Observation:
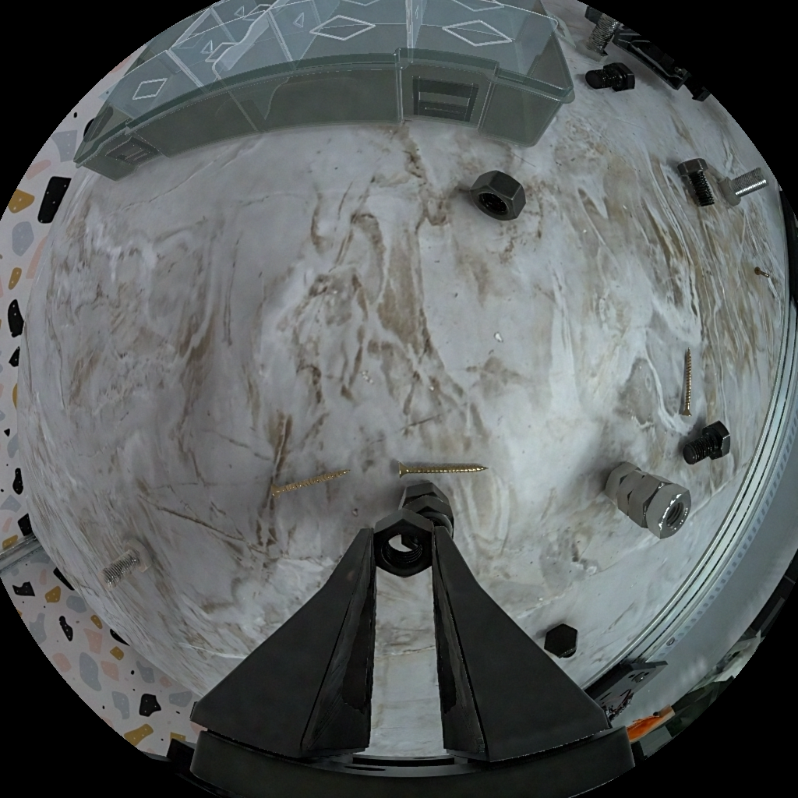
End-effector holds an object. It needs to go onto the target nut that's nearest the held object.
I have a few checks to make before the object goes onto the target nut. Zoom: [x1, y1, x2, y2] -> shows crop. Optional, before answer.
[330, 440, 500, 610]
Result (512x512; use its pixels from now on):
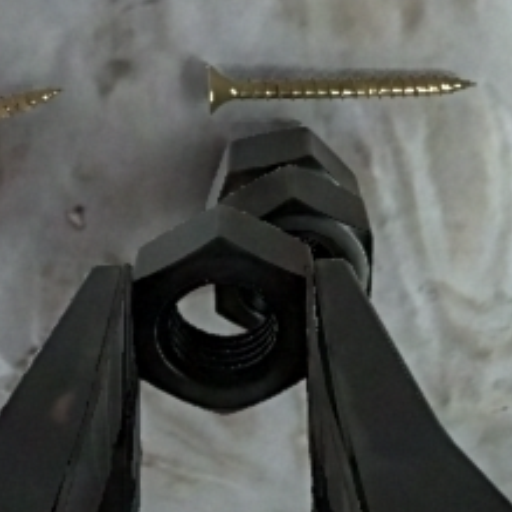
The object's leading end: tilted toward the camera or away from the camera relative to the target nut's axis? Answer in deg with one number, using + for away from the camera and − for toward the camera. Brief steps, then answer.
If it were straight, the object would be seen about 33° from end-on
It's seen about 27° from end-on
Its tail end leans 33 - 27 = 6° toward the camera, so its leading end points away from the camera
=> 6
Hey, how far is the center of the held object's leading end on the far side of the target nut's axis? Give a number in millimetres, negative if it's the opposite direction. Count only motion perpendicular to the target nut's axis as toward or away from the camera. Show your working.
Leading end at (224, 288), target nut at (293, 279)
Gap along the axis ≈ 5.8 mm
Pushed straight on, it lands at (225, 264)
Its miss has a component of 17.4 px toward the camera
Scale that way ≈ 6.35 px/mm
Offset = 17.4 / 6.35 = 2.7 mm
=> -2.7
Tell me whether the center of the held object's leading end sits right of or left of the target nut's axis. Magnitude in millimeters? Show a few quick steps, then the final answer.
Leading end at (224, 288), target nut at (293, 279)
Gap along the axis ≈ 5.8 mm
Pushed straight on, it lands at (225, 264)
Its miss has a component of 67.1 px left
Scale that way ≈ 7.73 px/mm
Offset = 67.1 / 7.73 = 8.7 mm
=> Left, 8.7 mm
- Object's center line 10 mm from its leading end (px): (222, 327)
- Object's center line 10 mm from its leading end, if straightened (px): (223, 335)
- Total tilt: 7°
